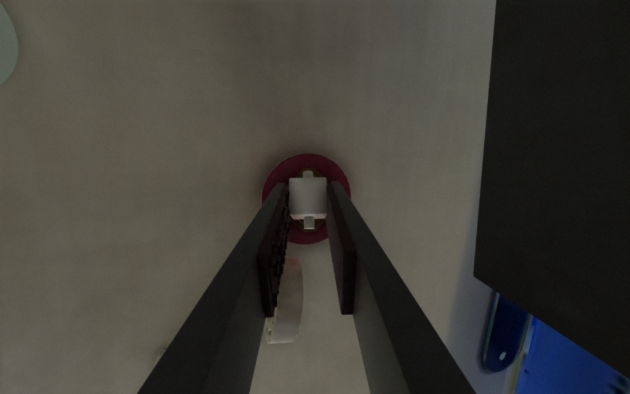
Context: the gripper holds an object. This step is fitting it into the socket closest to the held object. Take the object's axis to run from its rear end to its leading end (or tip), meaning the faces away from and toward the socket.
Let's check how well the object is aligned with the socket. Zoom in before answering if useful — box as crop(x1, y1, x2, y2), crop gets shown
crop(250, 150, 360, 260)
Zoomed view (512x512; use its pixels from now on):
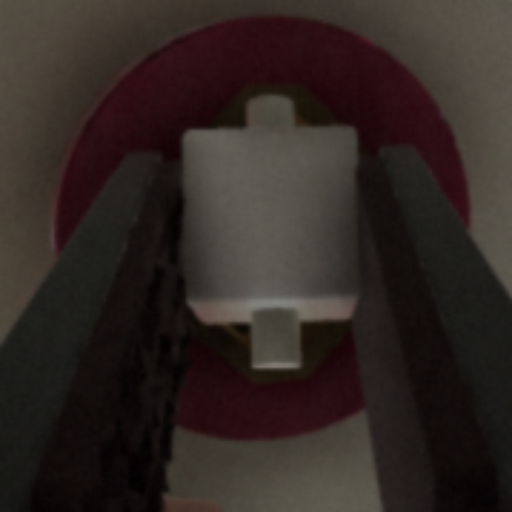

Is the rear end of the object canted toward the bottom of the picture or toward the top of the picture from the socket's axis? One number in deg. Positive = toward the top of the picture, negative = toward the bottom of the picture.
24

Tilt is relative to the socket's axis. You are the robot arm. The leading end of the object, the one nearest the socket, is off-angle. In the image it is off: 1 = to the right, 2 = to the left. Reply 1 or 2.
1

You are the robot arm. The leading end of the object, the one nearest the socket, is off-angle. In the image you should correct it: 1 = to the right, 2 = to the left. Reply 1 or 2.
2

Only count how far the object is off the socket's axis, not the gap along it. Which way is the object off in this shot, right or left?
It's off to the left.

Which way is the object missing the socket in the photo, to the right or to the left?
It's missing it to the left.
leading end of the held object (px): (274, 247)
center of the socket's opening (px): (277, 236)
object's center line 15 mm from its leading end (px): (271, 215)
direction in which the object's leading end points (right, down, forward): [-0.01, 0.24, 0.97]
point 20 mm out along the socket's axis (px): (329, 272)
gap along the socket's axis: 0.7 cm
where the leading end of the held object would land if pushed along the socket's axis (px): (259, 236)
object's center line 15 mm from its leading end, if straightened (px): (313, 276)
